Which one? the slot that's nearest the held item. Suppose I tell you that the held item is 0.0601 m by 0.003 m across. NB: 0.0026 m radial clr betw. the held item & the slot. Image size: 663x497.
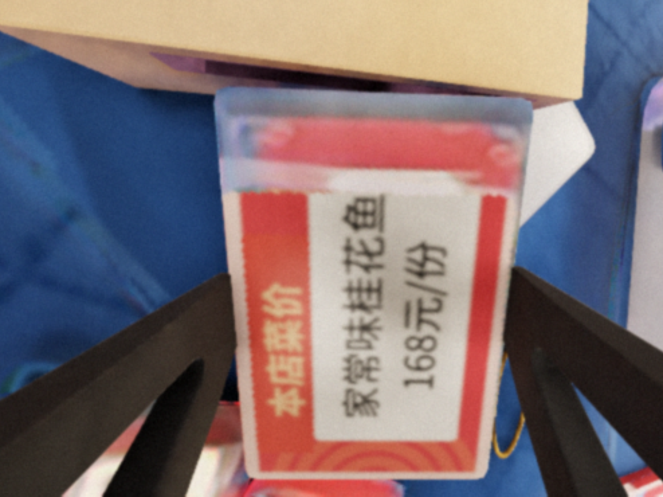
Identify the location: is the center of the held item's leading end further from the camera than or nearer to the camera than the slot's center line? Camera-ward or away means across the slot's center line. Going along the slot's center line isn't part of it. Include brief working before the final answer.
Leading end at [377, 92], slot at [374, 86]
Gap along the axis ≈ 2.5 mm
Pushed straight in, it lands at [377, 79]
Its miss has a component of 7.5 px nearer to the camera
Scale that way ≈ 1.47 px/mm
Offset = 7.5 / 1.47 = 5.1 mm
Answer: Nearer
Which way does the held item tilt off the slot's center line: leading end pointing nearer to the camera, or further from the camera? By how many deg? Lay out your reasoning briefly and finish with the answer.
Leading end at [377, 92]
50 mm back along its center line: [371, 323]
If it were straight, that would be at [367, 350]
The difference has a component of 23.2 px further from the camera
At about 2.92 px/mm, that's 23.2 / 2.92 = 7.9 mm
Its rear end leans asin(7.9 / 50) = 9° that way, so its leading end points nearer to the camera
Answer: Nearer, 9°
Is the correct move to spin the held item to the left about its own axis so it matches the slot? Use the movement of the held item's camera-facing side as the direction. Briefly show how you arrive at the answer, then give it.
Across its leading end, its midline runs from [220, 86] to [528, 98]
Matched to the slot, that would run from [201, 81] to [509, 100]
So it's rolled about 14° to the left
Answer: No
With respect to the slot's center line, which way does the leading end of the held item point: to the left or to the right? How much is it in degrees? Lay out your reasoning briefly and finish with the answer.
Leading end at [377, 92]
50 mm back along its center line: [371, 323]
If it were straight, that would be at [367, 350]
The difference has a component of 3.9 px to the right
At about 4.77 px/mm, that's 3.9 / 4.77 = 0.8 mm
Its rear end leans asin(0.8 / 50) = 1° that way, so its leading end points to the left
Answer: Left, 1°
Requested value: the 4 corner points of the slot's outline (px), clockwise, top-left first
[183, 57], [521, 98], [498, 105], [203, 72]
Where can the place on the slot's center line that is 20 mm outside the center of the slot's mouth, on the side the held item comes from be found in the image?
[371, 182]
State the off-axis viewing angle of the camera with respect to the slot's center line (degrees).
75°
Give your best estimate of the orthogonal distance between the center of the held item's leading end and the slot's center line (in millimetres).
5.1 mm
